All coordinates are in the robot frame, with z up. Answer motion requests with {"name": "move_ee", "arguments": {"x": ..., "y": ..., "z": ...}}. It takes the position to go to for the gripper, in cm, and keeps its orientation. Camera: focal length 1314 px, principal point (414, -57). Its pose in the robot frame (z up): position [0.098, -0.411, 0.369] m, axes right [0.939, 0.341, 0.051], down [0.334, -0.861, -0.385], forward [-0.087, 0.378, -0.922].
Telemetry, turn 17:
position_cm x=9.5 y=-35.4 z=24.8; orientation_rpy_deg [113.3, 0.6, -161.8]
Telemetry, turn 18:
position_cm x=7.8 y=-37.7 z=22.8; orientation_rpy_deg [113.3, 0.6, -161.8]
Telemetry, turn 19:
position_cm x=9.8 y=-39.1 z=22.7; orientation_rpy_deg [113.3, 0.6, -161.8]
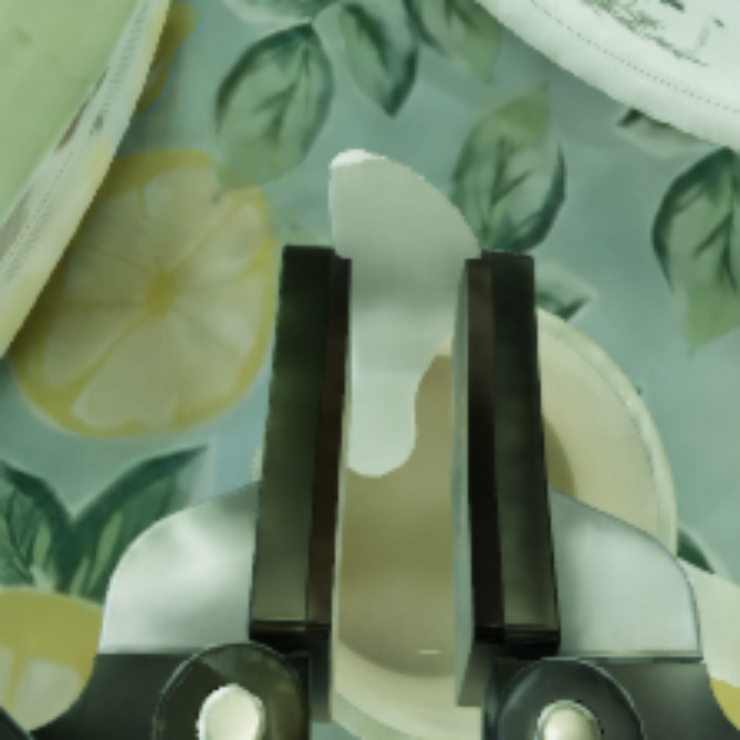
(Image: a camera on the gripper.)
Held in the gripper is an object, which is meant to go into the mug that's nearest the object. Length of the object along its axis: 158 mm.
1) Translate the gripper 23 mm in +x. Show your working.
Now at x=9.8 y=-39.1 z=22.7
Move by x=2.3 y=0.0 z=0.0
x: 9.8 + 2.3 = 12.1
y: -39.1 + 0.0 = -39.1
z: 22.7 + 0.0 = 22.7
Final answer: {"name": "move_ee", "arguments": {"x": 12.1, "y": -39.1, "z": 22.7}}
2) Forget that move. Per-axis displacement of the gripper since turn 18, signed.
x=2.0 y=-1.4 z=-0.1
